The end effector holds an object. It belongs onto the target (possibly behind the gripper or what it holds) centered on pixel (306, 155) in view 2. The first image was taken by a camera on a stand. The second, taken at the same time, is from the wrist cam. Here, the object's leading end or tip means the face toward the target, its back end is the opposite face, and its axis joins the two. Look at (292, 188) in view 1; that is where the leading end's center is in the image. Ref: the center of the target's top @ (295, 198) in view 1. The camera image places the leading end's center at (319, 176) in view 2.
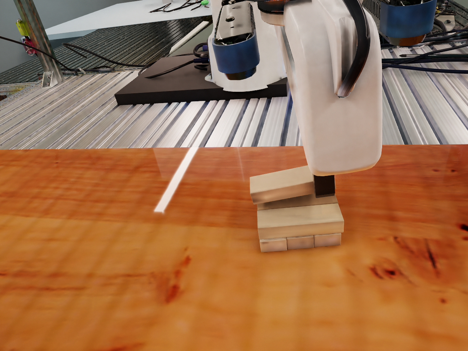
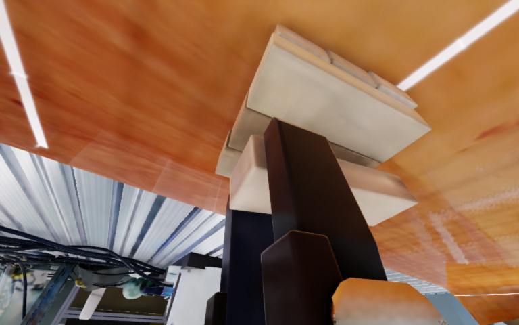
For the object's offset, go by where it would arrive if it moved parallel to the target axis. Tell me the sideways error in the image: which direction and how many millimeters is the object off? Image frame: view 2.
Right, 4.1 mm
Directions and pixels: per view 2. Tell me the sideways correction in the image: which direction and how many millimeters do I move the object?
Left, 4.1 mm
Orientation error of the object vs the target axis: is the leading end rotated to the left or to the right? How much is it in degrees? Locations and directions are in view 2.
Left, 8 degrees
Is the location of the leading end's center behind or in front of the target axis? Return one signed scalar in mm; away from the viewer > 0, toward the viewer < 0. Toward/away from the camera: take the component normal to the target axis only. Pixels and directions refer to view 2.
-0.4
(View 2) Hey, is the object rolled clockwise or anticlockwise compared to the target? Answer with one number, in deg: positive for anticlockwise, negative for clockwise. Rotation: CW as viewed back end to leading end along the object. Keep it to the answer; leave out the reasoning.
0
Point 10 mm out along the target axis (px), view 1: (295, 190)
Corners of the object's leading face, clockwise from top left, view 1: (253, 188), (330, 172), (336, 189), (253, 205)
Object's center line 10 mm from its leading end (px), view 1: (290, 180)
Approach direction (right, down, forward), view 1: [0.14, 0.82, 0.56]
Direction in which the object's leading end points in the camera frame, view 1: [0.27, 0.76, 0.59]
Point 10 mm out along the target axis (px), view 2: (309, 171)
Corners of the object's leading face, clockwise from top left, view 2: (251, 133), (398, 175), (359, 201), (229, 177)
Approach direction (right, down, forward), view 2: [0.05, -0.74, 0.67]
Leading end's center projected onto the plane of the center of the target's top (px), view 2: (314, 153)
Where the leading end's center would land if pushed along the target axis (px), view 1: (293, 200)
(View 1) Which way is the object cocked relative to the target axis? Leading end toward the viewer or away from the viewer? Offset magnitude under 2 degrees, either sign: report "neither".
Away
